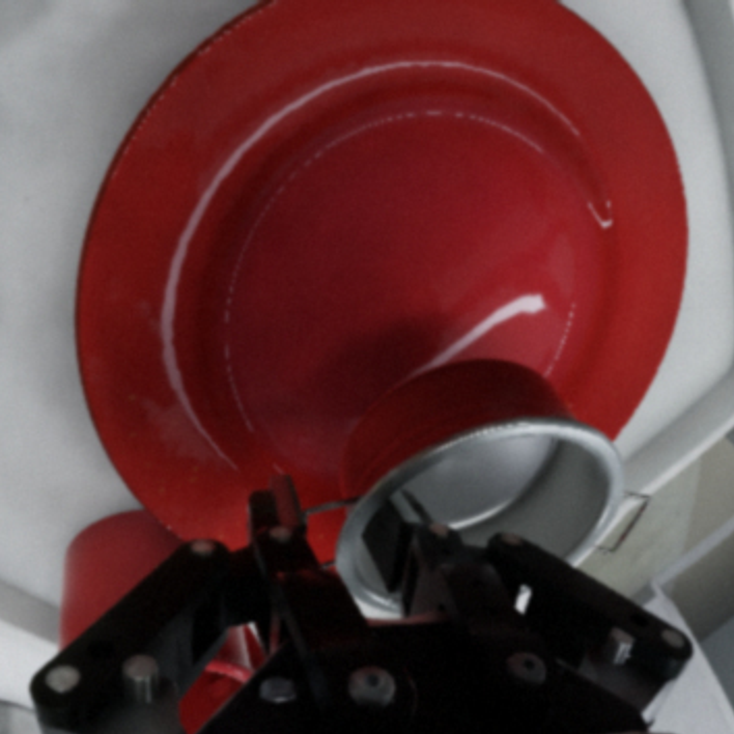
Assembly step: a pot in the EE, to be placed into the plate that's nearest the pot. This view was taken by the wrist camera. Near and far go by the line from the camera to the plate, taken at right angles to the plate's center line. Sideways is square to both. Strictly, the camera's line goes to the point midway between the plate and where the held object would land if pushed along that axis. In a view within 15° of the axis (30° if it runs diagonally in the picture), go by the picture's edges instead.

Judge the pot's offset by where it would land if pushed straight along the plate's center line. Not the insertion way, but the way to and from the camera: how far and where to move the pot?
20 mm closer to the camera

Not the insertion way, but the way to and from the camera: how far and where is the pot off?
20 mm too far from the camera

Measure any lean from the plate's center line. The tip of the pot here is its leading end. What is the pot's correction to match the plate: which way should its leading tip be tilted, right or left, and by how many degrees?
Left, 9 degrees

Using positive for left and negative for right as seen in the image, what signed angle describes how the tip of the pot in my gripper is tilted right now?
-9°

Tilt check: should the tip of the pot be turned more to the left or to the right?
left

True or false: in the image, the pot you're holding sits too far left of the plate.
True
